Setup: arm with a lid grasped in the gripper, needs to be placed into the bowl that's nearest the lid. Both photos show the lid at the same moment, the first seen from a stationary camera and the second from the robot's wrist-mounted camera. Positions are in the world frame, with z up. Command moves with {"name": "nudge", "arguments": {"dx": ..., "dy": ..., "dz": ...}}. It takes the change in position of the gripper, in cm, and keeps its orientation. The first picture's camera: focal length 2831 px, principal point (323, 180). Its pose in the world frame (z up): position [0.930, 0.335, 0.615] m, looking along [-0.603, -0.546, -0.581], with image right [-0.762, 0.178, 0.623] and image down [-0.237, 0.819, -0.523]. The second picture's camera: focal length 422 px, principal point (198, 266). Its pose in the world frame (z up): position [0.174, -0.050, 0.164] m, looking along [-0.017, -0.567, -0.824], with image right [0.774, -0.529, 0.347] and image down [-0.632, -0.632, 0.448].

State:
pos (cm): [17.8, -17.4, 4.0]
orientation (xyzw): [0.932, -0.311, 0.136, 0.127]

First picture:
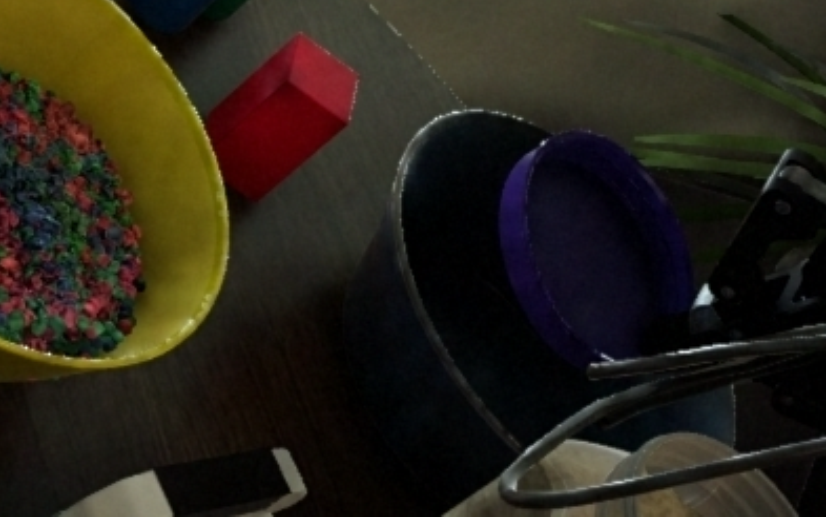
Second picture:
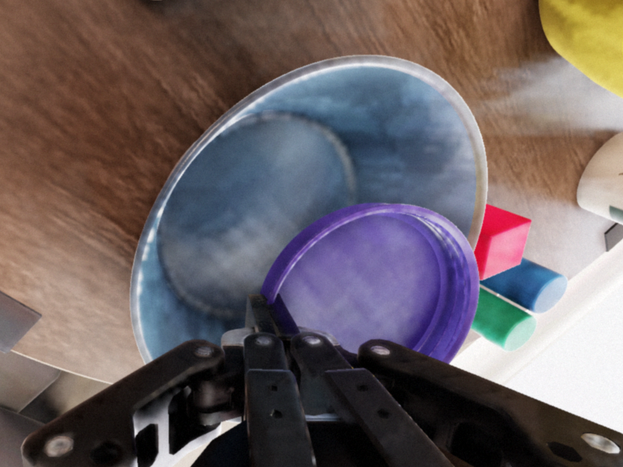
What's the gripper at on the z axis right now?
4.0

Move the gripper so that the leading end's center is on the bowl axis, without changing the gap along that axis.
{"name": "nudge", "arguments": {"dx": -0.2, "dy": 1.3, "dz": 0.0}}
